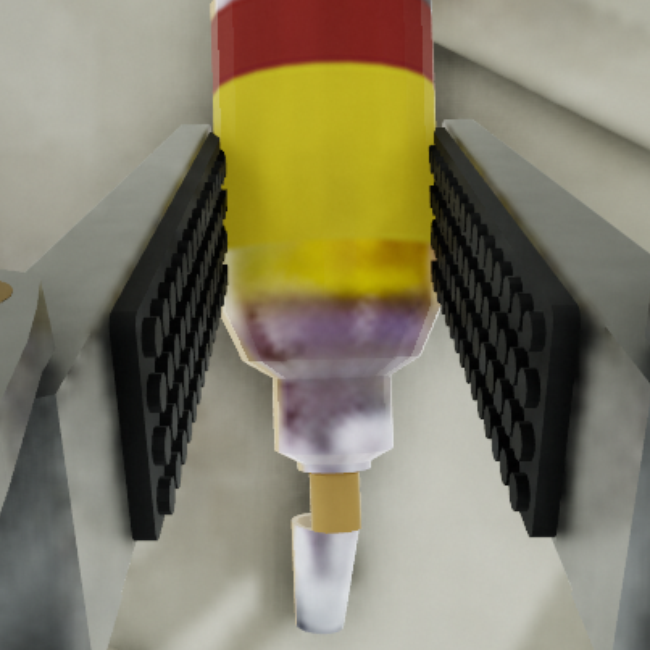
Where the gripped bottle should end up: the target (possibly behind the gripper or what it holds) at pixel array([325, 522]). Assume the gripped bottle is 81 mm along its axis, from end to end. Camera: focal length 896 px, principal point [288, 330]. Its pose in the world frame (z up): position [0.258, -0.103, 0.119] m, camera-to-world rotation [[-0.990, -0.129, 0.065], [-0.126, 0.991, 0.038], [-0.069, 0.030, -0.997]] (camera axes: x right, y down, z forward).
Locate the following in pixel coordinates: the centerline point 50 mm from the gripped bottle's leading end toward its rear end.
[326, 189]

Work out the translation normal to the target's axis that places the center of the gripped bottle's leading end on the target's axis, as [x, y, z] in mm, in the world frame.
[1.8, -0.2, -8.3]

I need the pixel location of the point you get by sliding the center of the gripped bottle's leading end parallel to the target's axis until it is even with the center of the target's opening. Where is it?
[335, 539]

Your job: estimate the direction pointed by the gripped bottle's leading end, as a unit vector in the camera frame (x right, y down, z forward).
[0.03, 1.00, -0.02]

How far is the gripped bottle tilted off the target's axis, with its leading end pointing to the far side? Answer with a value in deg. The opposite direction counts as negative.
-5

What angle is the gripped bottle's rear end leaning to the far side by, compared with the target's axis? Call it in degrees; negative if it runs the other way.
5

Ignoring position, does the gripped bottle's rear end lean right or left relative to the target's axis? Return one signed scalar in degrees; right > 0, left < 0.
-5

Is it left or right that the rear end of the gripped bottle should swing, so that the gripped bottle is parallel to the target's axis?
right

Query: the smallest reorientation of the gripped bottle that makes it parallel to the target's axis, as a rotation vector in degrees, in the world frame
[-5, -1, -5]

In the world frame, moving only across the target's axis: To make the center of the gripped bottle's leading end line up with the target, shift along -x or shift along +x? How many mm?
+x, 1.8 mm

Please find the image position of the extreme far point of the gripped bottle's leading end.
[336, 523]

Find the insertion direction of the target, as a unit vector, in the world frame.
[-0.07, 1.00, -0.03]

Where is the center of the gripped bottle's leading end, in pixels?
[336, 528]

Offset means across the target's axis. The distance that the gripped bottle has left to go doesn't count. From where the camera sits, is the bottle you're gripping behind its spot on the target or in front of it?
In front

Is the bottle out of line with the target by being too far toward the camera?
Yes

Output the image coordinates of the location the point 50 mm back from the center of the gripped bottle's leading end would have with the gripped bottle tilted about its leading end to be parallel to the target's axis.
[356, 185]

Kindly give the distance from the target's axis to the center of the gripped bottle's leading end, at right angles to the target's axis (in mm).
8.5 mm
